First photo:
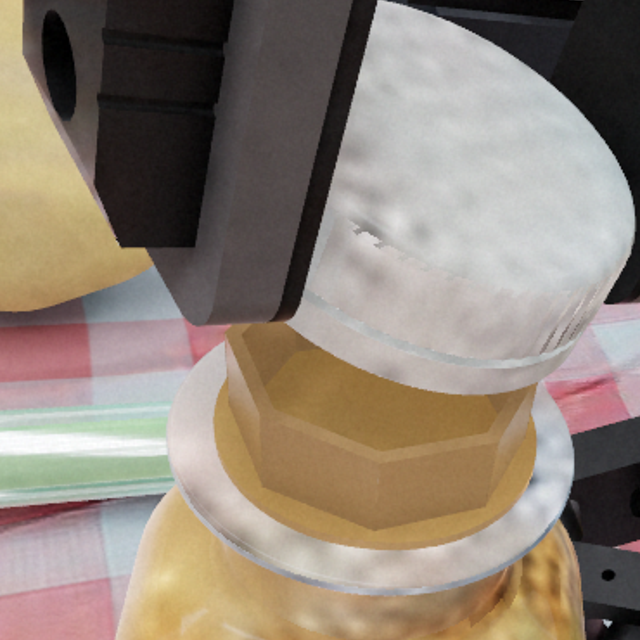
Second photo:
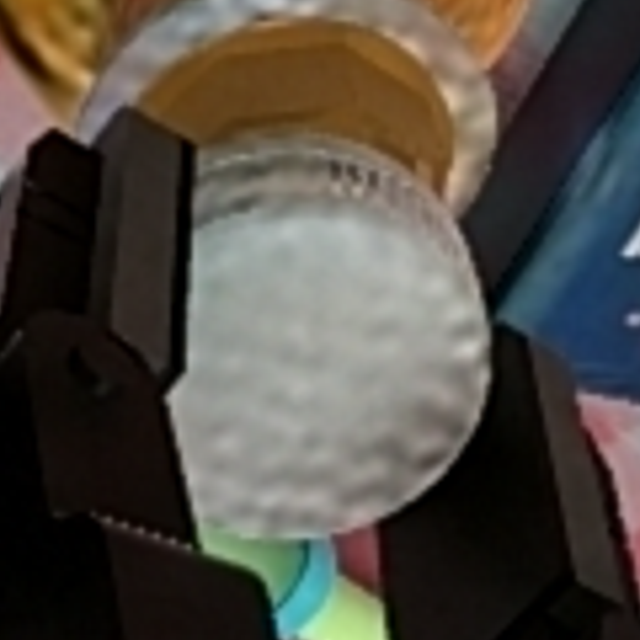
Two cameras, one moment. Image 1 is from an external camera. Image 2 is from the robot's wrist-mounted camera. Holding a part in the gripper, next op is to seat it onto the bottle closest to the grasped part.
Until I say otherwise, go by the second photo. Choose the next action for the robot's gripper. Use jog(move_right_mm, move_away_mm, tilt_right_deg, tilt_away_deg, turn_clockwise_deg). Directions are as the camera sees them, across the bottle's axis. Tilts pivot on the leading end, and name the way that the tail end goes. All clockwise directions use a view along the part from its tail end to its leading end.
jog(3.2, 0.2, 1, 15, 0)
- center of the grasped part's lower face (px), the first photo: (408, 248)
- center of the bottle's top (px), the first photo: (387, 352)
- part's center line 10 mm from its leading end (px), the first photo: (445, 161)
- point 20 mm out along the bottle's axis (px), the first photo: (401, 168)
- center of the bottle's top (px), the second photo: (300, 226)
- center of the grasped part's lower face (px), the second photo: (280, 305)
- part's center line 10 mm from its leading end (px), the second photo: (289, 362)
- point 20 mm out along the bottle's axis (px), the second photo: (329, 376)
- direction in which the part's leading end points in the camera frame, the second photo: [-0.08, -0.50, 0.87]
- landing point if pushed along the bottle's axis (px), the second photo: (267, 230)
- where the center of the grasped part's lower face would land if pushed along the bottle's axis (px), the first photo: (401, 335)
